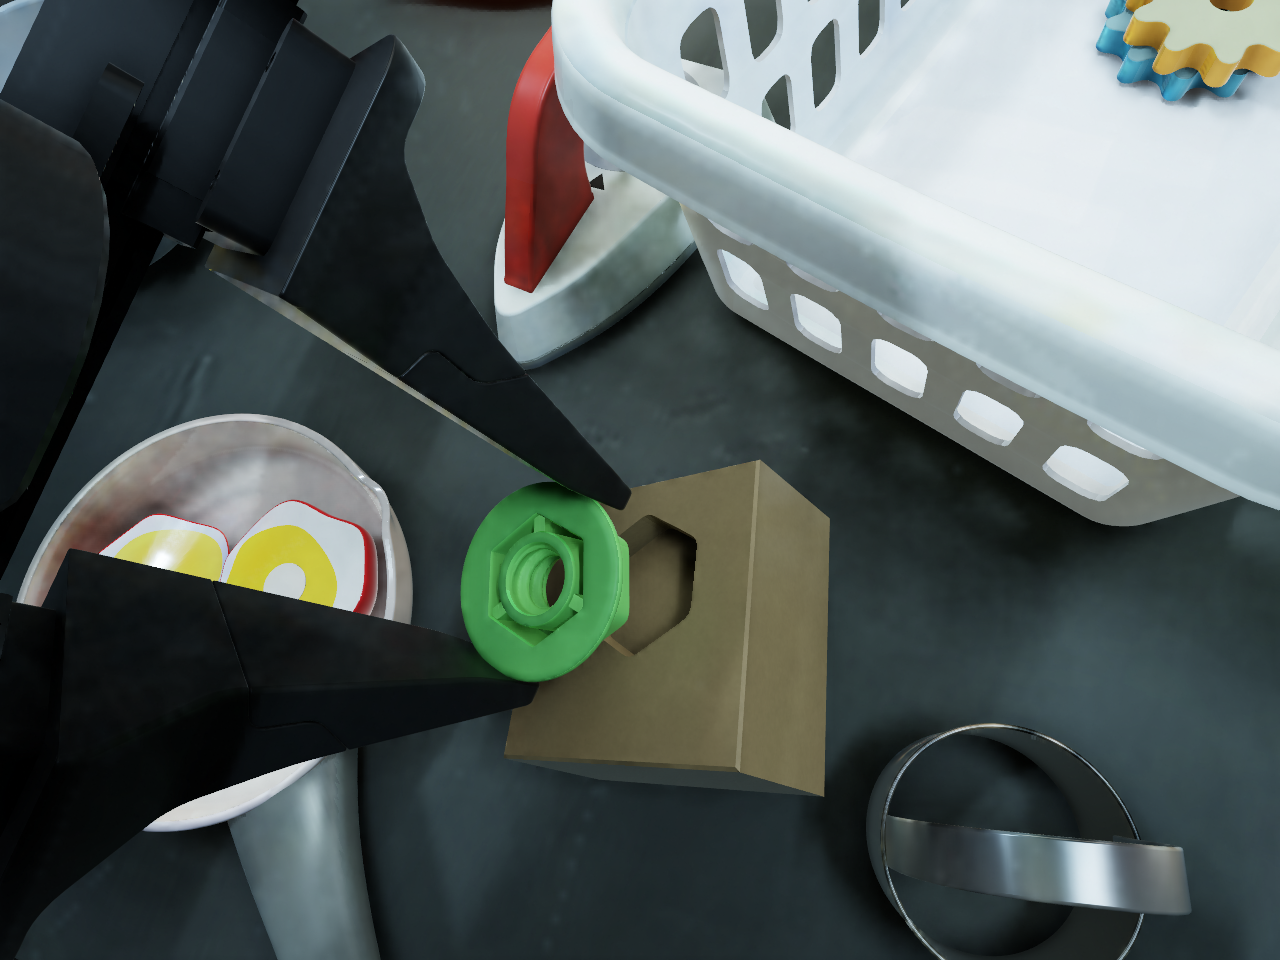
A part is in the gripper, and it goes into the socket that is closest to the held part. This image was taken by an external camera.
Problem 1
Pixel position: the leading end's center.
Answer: [574, 586]
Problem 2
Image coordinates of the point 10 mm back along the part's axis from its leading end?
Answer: [541, 579]
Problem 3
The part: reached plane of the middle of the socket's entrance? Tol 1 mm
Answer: No
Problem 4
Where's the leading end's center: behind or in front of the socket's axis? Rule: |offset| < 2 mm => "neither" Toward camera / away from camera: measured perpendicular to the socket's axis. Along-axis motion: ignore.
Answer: Behind
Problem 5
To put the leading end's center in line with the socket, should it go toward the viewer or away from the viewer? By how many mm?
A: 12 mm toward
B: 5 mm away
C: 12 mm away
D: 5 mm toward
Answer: D
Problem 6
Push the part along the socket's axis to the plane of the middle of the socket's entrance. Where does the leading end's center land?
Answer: [610, 603]
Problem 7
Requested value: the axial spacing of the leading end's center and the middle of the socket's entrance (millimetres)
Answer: 10 mm
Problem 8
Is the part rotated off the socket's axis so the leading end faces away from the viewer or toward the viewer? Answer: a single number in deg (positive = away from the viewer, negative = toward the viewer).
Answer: 13
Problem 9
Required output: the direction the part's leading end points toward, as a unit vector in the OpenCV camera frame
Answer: [0.51, 0.23, 0.83]
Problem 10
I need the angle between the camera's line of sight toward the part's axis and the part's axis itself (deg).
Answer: 36°
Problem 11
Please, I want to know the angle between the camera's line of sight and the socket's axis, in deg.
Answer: 44°
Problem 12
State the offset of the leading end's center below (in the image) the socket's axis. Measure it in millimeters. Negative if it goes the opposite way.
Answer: 6
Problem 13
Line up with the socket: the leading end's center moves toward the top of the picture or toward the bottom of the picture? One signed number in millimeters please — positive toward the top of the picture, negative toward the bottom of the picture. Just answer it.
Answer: 6
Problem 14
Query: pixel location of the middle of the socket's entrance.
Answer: [638, 582]
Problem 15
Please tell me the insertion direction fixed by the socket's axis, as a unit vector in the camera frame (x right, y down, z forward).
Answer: [0.61, 0.41, 0.68]
